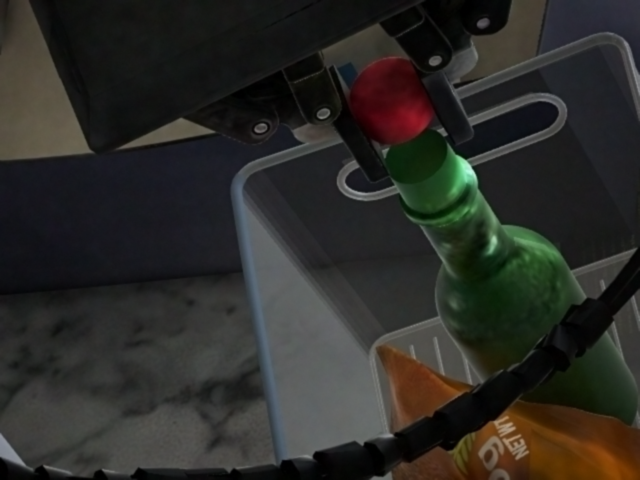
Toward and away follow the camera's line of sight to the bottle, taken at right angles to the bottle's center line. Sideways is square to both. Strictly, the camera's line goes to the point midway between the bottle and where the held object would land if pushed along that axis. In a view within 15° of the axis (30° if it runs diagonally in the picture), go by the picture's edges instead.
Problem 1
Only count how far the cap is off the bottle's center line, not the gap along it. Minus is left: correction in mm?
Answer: -2.8 mm
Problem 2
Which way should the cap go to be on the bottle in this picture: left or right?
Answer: left
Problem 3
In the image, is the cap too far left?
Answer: No
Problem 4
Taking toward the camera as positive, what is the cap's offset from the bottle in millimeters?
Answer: -4.0 mm
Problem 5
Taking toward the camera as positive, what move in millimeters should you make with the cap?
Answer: 4.0 mm
